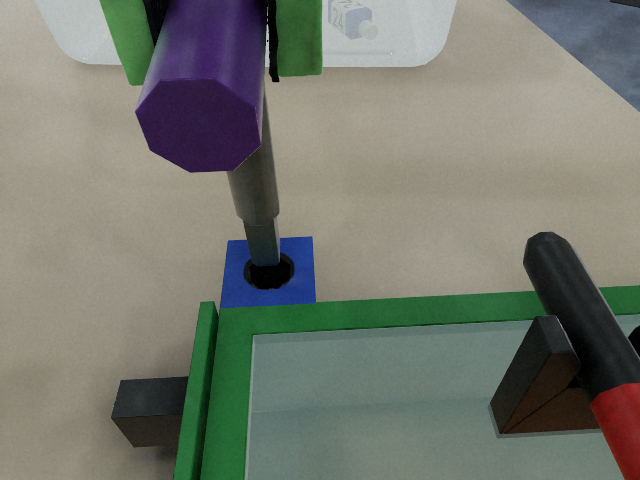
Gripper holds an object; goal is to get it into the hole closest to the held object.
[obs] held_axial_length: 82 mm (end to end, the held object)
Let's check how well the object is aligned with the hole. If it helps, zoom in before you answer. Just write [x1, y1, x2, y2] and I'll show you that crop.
[180, 140, 360, 320]
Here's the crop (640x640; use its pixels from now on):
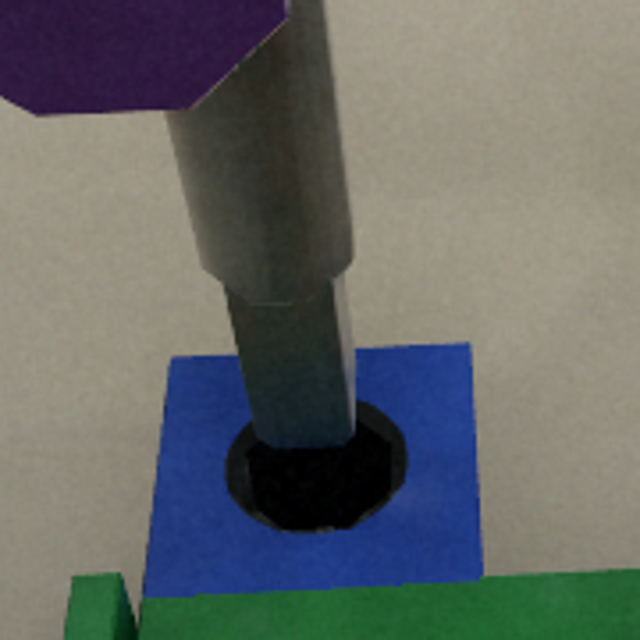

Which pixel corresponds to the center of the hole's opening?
(316, 462)

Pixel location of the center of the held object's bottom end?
(310, 419)

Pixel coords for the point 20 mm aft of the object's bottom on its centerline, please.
(282, 259)

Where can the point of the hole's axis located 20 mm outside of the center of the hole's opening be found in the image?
(292, 296)

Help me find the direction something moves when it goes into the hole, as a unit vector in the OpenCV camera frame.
[0.02, 0.70, 0.72]

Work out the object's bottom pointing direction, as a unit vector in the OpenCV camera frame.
[0.02, 0.62, 0.78]

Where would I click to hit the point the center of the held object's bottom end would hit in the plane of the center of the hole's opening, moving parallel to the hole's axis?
(319, 476)

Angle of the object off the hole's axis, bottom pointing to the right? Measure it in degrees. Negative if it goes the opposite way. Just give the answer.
+1.1

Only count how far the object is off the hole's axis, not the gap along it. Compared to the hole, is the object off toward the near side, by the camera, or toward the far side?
Toward the near side, 1.7 mm.

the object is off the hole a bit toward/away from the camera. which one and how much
toward, 1.7 mm

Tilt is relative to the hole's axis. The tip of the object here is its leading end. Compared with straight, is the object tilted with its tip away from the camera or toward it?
It's tilted with its tip away from the camera.

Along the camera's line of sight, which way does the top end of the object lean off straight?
Toward the camera
